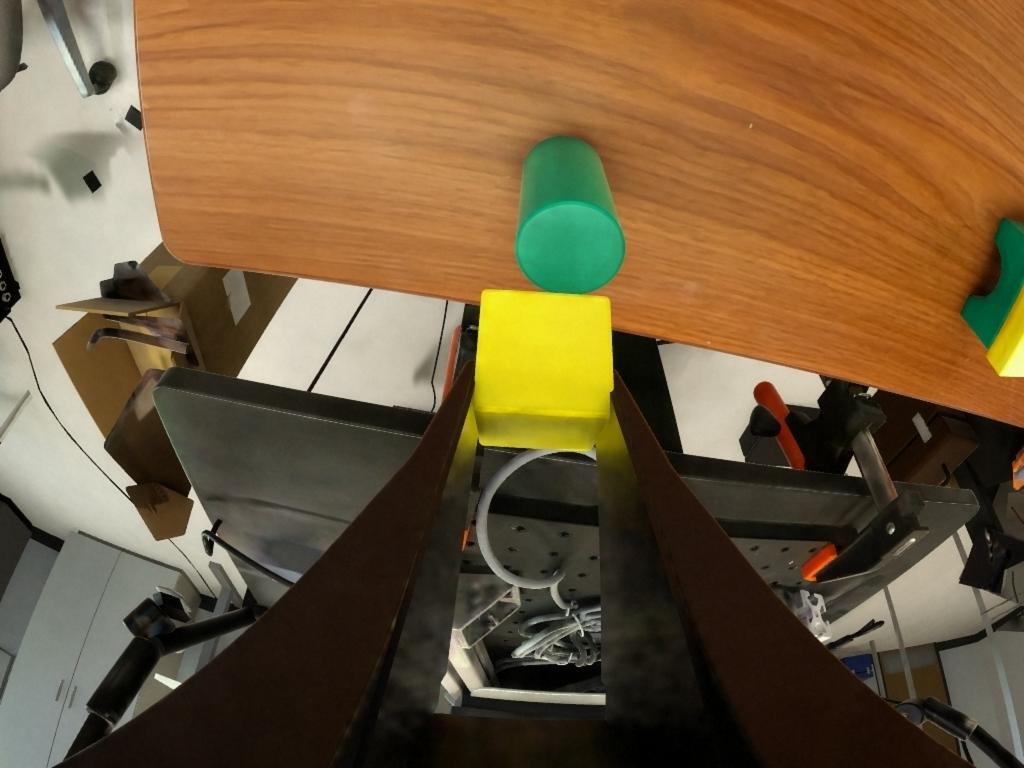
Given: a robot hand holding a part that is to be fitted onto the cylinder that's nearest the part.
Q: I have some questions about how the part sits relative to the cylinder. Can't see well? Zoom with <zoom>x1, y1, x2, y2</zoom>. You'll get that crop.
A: <zoom>360, 100, 740, 480</zoom>
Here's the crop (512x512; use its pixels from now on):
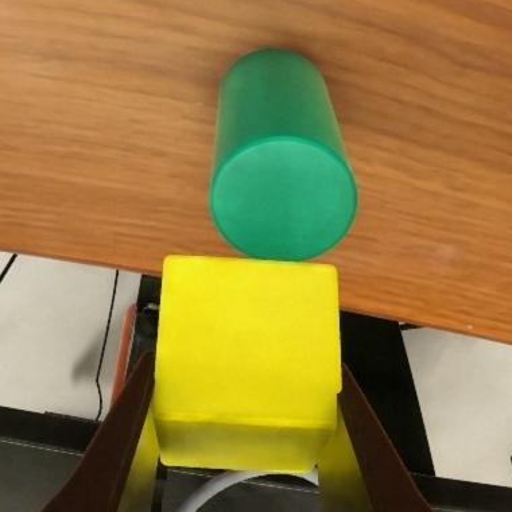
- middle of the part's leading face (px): (245, 298)
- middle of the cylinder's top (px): (284, 204)
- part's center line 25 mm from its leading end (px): (239, 429)
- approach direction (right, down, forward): [0.05, -0.69, 0.72]
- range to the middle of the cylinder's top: 13.8 cm
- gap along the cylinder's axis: 18.1 mm
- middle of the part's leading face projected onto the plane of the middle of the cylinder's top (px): (246, 245)
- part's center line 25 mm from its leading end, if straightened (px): (243, 395)

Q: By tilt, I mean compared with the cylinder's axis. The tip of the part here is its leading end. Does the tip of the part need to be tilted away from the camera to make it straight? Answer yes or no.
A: yes

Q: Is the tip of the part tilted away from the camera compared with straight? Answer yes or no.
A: no

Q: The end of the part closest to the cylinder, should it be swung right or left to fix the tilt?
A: It should be swung left.

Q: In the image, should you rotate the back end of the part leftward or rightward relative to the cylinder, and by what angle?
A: Rightward, 3°

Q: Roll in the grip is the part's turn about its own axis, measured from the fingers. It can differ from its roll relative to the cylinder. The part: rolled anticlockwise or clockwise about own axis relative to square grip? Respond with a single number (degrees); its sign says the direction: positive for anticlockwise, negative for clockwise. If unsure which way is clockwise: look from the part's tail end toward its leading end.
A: -1

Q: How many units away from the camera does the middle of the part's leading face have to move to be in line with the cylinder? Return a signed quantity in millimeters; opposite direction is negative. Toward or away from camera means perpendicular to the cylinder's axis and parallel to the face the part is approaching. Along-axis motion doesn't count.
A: -9.4

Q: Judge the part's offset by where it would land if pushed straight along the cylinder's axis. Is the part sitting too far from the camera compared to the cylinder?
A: Yes

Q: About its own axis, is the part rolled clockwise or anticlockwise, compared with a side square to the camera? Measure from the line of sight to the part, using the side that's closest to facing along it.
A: clockwise
